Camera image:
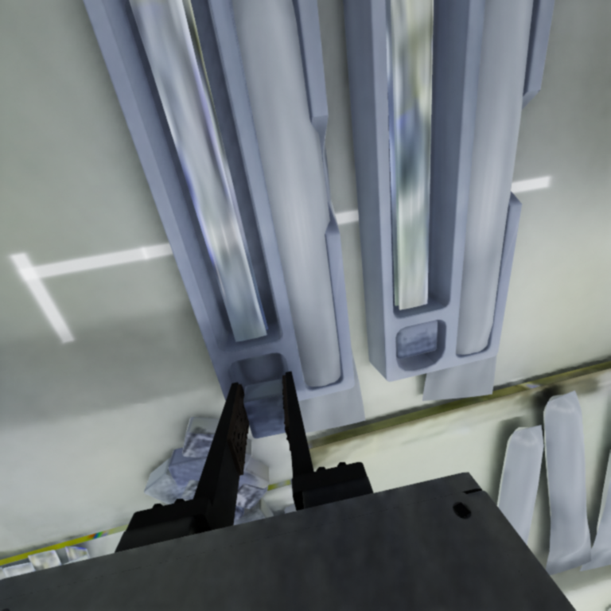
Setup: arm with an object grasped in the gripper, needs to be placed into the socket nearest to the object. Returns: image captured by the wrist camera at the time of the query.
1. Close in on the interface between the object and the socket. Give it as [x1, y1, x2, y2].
[190, 330, 330, 470]
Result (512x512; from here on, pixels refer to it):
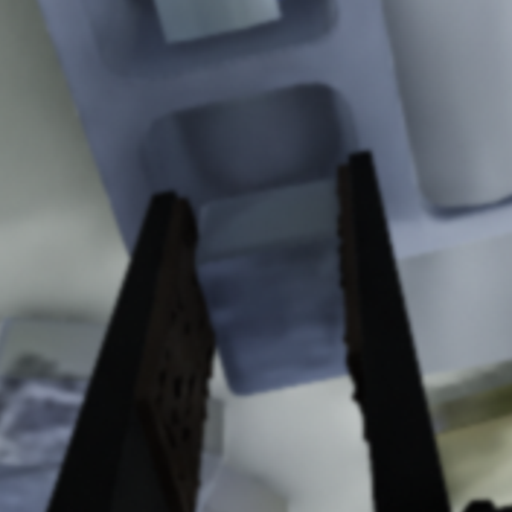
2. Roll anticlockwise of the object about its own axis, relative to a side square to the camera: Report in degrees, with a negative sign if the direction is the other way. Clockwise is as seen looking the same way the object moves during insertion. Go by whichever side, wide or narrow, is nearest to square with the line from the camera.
12
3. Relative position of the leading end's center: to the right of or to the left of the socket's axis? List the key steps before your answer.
Leading end at (289, 252), socket at (258, 180)
Gap along the axis ≈ 2.7 mm
Pushed straight in, it lands at (289, 242)
Its miss has a component of 27.4 px to the right
Scale that way ≈ 5.4 px/mm
Offset = 27.4 / 5.4 = 5.1 mm
Answer: right
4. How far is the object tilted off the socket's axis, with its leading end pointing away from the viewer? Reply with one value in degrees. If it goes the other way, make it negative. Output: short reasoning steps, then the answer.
Leading end at (289, 252)
10 mm back along its center line: (289, 290)
If it were straight, that would be at (292, 290)
The difference has a component of 0.3 px toward the viewer
At about 4.33 px/mm, that's 0.3 / 4.33 = 0.1 mm
Its back end leans asin(0.1 / 10) = 1° that way, so its leading end points away from the viewer
Answer: 1
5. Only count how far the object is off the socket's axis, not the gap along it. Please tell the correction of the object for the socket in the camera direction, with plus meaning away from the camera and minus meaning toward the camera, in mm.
-15.0 mm
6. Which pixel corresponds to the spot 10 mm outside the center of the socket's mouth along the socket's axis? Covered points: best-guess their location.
(259, 216)
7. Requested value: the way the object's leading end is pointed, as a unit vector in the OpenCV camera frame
[-0.11, -0.38, 0.92]
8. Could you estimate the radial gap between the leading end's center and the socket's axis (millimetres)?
15.8 mm
